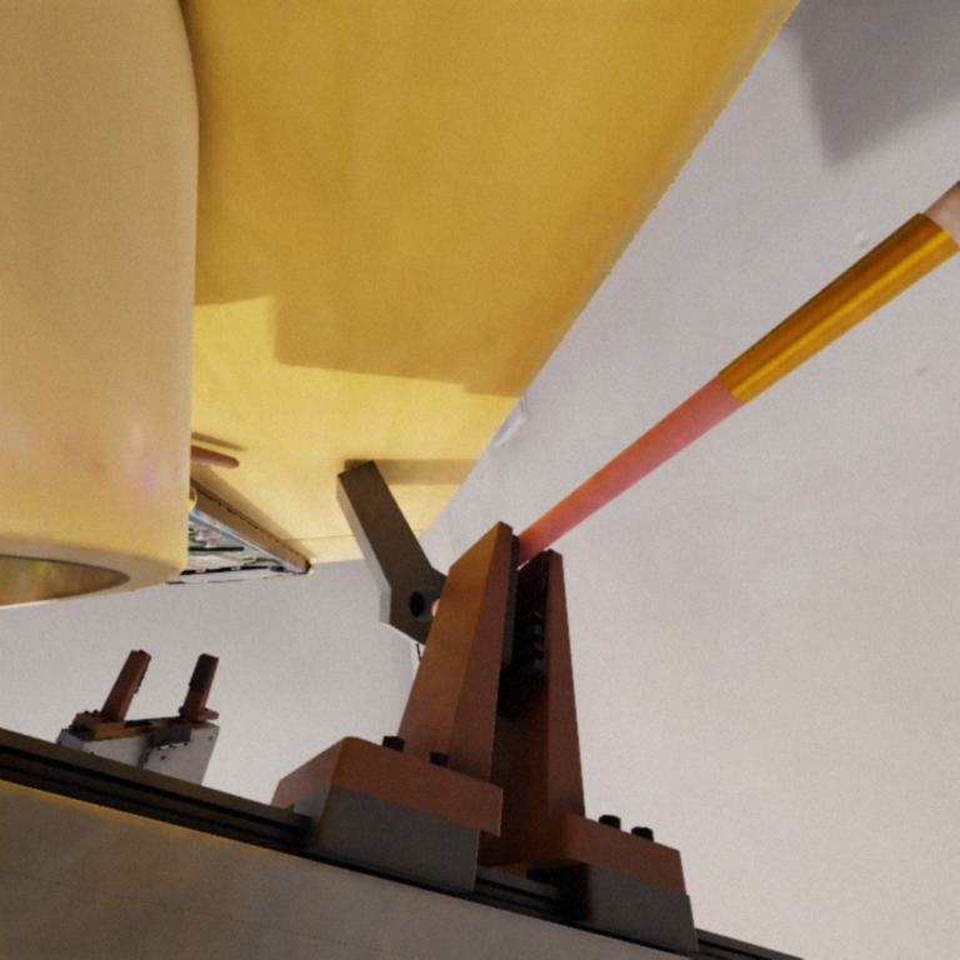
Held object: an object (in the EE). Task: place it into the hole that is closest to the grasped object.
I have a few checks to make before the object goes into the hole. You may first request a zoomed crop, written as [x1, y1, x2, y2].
[370, 550, 500, 680]
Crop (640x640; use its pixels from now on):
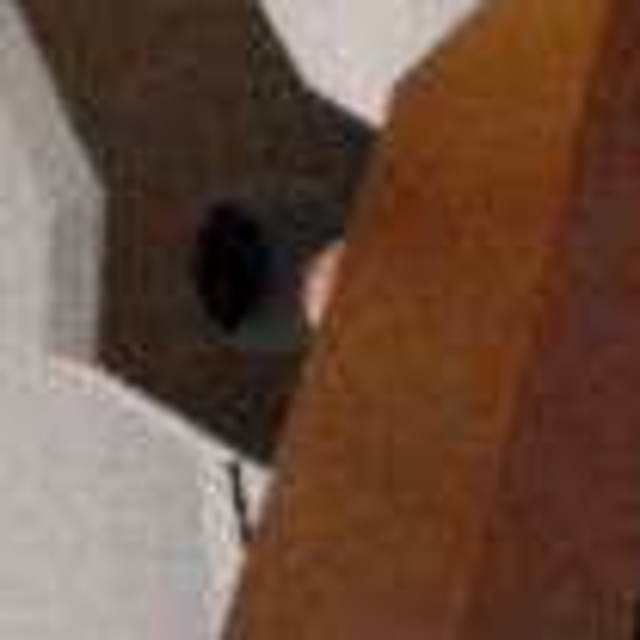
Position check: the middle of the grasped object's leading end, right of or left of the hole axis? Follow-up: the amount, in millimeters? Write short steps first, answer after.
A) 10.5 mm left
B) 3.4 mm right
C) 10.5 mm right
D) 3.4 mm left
Leading end at [334, 309], hole at [272, 263]
Gap along the axis ≈ 5.7 mm
Pushed straight in, it lands at [318, 308]
Its miss has a component of 46.4 px right
Scale that way ≈ 13.81 px/mm
Offset = 46.4 / 13.81 = 3.4 mm
Final answer: B
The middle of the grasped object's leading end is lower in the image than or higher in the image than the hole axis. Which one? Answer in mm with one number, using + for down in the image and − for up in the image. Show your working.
Leading end at [334, 309], hole at [272, 263]
Gap along the axis ≈ 5.7 mm
Pushed straight in, it lands at [318, 308]
Its miss has a component of 45.0 px down in the image
Scale that way ≈ 14.56 px/mm
Offset = 45.0 / 14.56 = 3.1 mm
Final answer: 3.1
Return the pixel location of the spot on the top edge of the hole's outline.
[275, 180]
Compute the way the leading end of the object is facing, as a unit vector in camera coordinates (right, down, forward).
[-0.54, 0.55, 0.64]
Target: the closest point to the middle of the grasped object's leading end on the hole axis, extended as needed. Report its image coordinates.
[288, 262]
